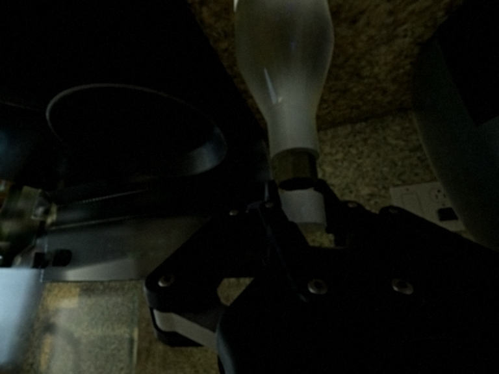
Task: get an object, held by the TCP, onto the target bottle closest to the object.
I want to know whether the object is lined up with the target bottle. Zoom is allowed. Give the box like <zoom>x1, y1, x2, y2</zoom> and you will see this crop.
<zoom>260, 150, 360, 250</zoom>
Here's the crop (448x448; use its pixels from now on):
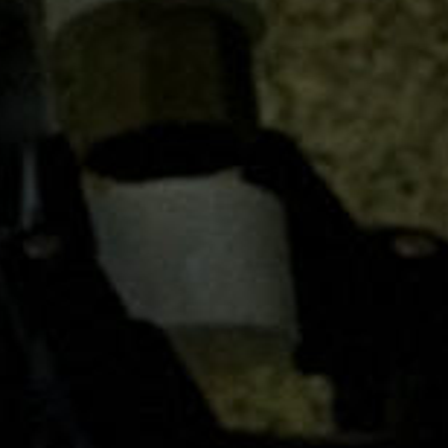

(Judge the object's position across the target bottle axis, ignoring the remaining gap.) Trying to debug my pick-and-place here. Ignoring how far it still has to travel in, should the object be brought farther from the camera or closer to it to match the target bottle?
Closer

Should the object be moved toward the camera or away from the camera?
toward the camera

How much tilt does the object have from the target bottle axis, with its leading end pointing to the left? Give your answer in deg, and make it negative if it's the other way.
0

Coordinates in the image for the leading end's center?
(173, 223)

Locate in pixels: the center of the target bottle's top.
(169, 154)

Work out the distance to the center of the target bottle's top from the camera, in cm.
14.6 cm

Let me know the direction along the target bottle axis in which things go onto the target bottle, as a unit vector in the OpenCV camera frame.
[-0.03, -0.93, 0.36]

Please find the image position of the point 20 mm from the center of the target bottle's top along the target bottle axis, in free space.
(184, 297)

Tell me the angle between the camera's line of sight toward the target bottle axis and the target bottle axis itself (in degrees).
69

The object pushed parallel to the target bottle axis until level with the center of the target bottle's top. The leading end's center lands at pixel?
(169, 182)

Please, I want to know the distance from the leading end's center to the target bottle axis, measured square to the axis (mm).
11.3
